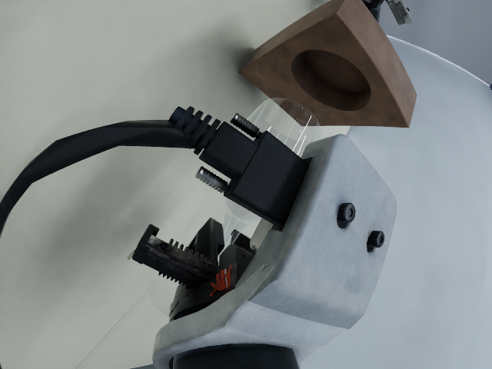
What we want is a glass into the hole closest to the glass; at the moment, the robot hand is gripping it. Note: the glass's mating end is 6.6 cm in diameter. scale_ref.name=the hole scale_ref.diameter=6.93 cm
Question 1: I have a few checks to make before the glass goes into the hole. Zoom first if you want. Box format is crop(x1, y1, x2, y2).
crop(180, 30, 460, 310)
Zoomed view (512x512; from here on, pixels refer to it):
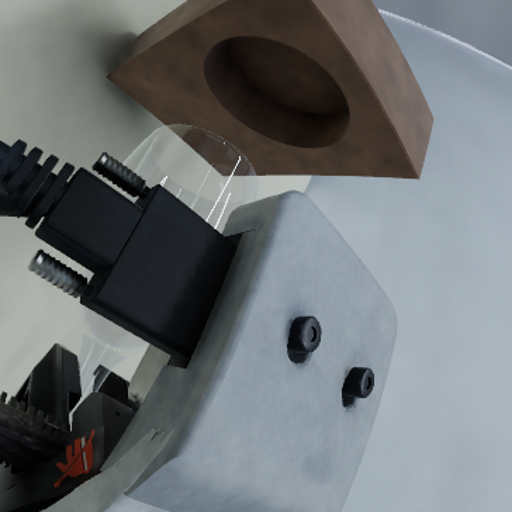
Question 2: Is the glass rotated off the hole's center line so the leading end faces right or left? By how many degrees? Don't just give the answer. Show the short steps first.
Leading end at x=202, y=167
50 mm back along its center line: x=155, y=252
If it were straight, that would be at x=150, y=255
The difference has a component of 3.2 px right
At about 2.24 px/mm, that's 3.2 / 2.24 = 1.4 mm
Its tail end leans asin(1.4 / 50) = 2° that way, so its leading end points left
Final answer: left, 2°
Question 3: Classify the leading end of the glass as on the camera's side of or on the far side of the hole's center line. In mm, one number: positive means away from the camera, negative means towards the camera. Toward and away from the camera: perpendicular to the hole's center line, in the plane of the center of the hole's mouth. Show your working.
Leading end at x=202, y=167, hole at x=274, y=97
Gap along the axis ≈ 34.3 mm
Pushed straight in, it lands at x=231, y=115
Its miss has a component of 36.5 px away from the camera
Scale that way ≈ 1.13 px/mm
Offset = 36.5 / 1.13 = 32.3 mm
Final answer: 32.3
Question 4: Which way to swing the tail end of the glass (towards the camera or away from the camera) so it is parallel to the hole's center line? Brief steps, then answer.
If it were straight, the glass would be seen about 67° from end-on
It's seen about 57° from end-on
Its tail end leans 67 - 57 = 10° towards the camera, so its leading end points away from the camera
Final answer: away
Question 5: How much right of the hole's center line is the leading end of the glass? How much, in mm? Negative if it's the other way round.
-13.5
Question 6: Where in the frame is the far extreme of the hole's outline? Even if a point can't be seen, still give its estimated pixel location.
x=253, y=130
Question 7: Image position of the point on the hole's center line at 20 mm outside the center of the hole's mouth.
x=257, y=130
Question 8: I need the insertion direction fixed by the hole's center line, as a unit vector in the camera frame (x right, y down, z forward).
[0.51, -0.86, 0.03]
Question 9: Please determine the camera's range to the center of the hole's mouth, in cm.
18.0 cm
